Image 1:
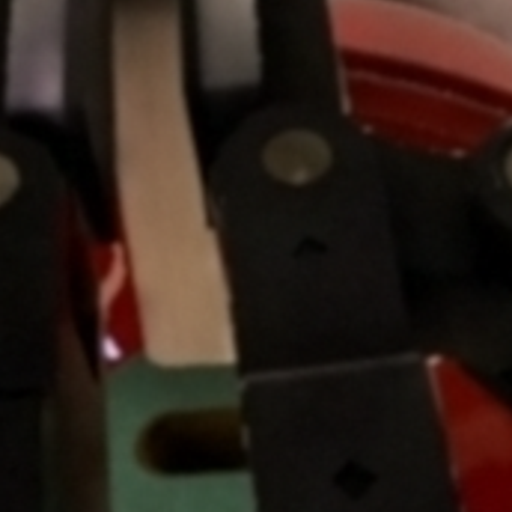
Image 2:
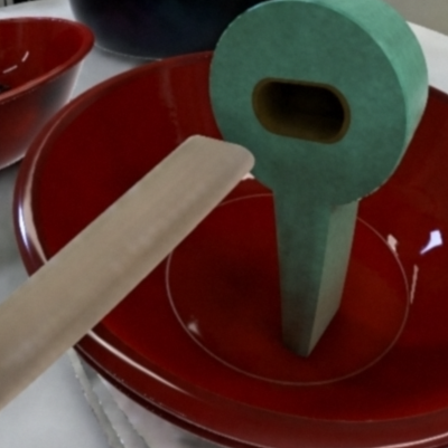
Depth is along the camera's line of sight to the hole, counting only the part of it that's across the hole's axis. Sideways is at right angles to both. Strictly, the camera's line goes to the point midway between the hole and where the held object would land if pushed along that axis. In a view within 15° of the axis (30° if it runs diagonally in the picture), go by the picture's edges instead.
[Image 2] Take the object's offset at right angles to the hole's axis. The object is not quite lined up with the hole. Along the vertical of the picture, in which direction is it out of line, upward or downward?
Upward
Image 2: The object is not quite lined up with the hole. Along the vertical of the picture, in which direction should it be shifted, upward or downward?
Downward
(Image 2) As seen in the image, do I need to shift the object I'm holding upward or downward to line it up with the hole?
downward
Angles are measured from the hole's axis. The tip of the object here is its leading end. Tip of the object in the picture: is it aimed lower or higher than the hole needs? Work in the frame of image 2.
higher
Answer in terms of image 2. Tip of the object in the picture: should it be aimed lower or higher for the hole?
lower
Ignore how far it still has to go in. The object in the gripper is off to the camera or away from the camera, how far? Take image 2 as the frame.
Away from the camera, 1.3 mm.
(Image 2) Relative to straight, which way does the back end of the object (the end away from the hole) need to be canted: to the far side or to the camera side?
Camera side
